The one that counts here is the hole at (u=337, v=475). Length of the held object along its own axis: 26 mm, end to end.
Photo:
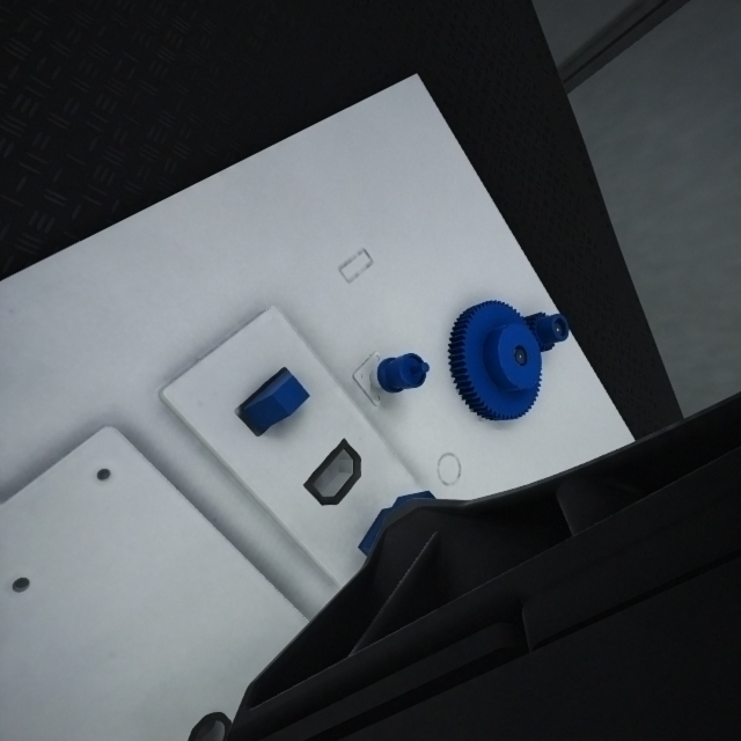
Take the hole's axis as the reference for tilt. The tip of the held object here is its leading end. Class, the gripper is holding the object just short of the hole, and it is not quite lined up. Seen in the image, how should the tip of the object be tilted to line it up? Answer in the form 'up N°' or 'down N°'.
up 11.6°
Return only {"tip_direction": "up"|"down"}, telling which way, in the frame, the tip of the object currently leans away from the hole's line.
{"tip_direction": "down"}
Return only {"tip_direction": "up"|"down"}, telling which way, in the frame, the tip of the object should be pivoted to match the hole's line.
{"tip_direction": "up"}
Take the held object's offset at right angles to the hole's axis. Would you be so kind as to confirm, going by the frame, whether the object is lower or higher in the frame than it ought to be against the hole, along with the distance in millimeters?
Lower, 18 mm
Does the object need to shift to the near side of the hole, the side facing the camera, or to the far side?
near
